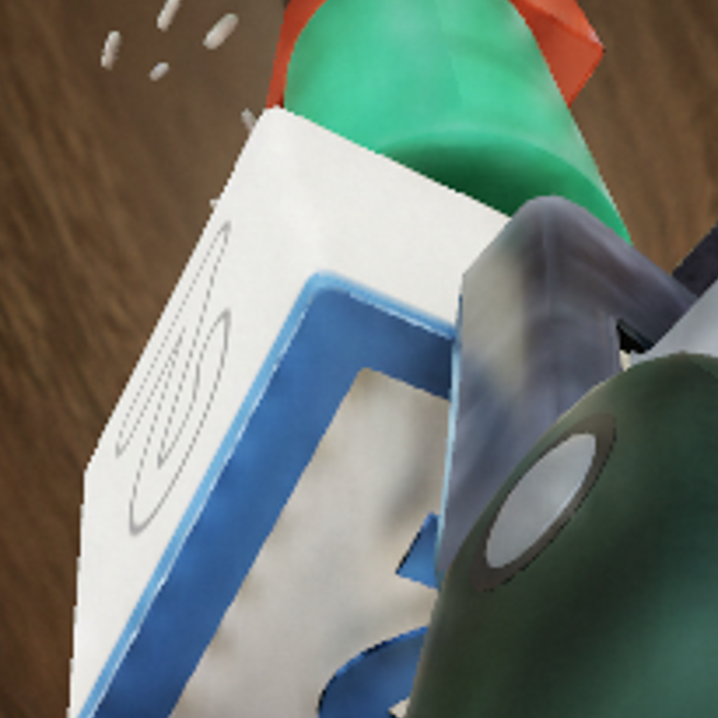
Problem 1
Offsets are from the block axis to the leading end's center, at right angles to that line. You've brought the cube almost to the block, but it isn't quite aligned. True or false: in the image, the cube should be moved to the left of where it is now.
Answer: False

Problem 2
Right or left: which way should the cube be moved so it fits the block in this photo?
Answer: right

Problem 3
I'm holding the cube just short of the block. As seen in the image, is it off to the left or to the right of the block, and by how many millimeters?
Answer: To the left, 6.9 mm

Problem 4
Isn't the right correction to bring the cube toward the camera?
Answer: Yes

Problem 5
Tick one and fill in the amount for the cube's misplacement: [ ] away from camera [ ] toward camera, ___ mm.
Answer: Away from camera, 1.6 mm

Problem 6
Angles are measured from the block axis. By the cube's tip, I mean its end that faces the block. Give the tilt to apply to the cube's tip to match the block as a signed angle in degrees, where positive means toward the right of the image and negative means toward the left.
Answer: +7°

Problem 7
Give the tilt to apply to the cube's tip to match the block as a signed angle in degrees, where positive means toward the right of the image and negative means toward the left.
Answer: +7°

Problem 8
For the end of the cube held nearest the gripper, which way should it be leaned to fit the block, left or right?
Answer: left
